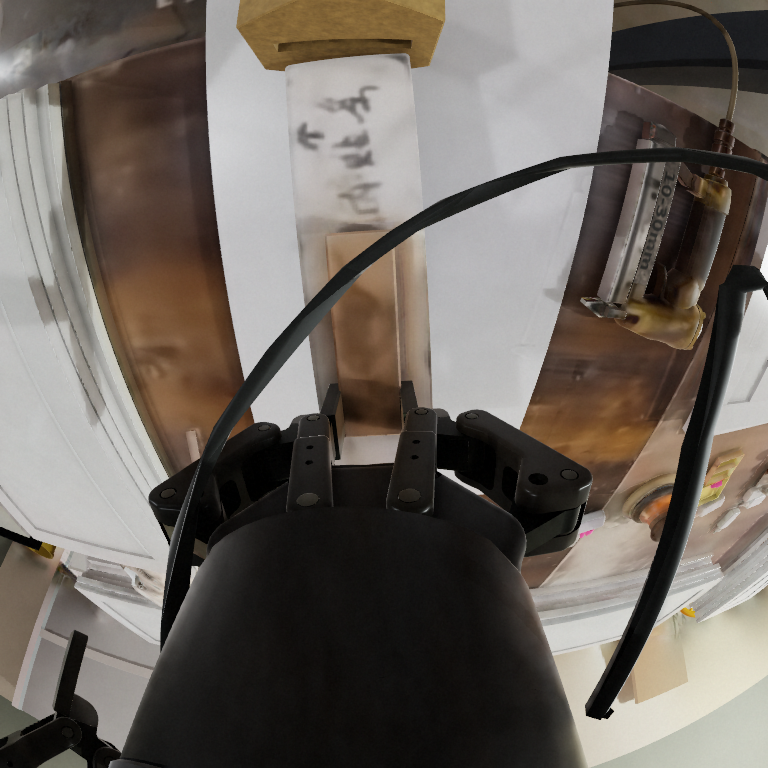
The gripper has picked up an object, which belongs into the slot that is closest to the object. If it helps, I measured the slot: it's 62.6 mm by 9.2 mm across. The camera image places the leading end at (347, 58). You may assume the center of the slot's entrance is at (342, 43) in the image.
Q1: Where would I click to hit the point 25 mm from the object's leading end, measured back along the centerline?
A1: (349, 103)
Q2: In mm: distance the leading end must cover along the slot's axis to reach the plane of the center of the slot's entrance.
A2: 4.7 mm
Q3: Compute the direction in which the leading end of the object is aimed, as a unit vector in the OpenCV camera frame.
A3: [-0.06, -0.93, -0.36]
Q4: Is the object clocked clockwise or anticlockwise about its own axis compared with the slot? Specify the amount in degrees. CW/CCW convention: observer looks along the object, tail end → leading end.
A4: 1 deg anticlockwise
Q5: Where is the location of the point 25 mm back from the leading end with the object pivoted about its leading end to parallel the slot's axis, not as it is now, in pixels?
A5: (345, 103)
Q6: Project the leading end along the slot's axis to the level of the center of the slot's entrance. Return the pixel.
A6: (347, 51)
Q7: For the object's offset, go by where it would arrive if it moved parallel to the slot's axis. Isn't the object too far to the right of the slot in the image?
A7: Yes
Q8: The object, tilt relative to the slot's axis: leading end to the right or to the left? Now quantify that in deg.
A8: 5 deg left
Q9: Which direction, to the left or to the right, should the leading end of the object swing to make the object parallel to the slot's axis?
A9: right
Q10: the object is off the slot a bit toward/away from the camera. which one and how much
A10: away, 8.4 mm
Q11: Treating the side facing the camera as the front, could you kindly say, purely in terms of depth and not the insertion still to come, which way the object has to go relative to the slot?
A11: Toward the front
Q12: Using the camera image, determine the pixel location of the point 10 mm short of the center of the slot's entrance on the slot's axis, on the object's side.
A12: (341, 60)
